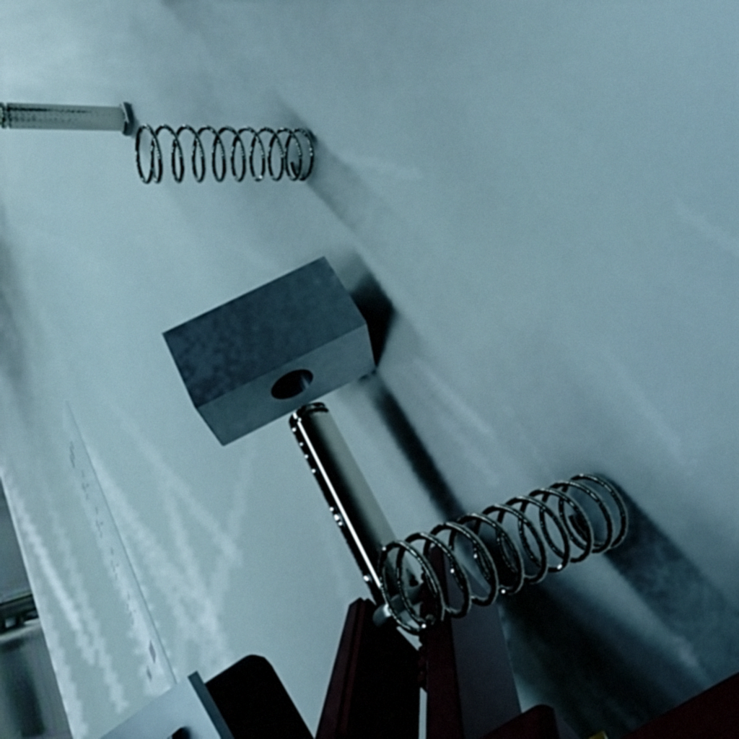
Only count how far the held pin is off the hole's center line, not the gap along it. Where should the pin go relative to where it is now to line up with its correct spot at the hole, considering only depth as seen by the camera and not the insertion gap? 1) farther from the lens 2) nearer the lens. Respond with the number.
2
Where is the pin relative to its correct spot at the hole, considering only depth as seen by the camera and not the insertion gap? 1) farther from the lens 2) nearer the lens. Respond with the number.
1
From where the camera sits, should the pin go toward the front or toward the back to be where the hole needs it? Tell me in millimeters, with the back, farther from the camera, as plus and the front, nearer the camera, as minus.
-5.5 mm
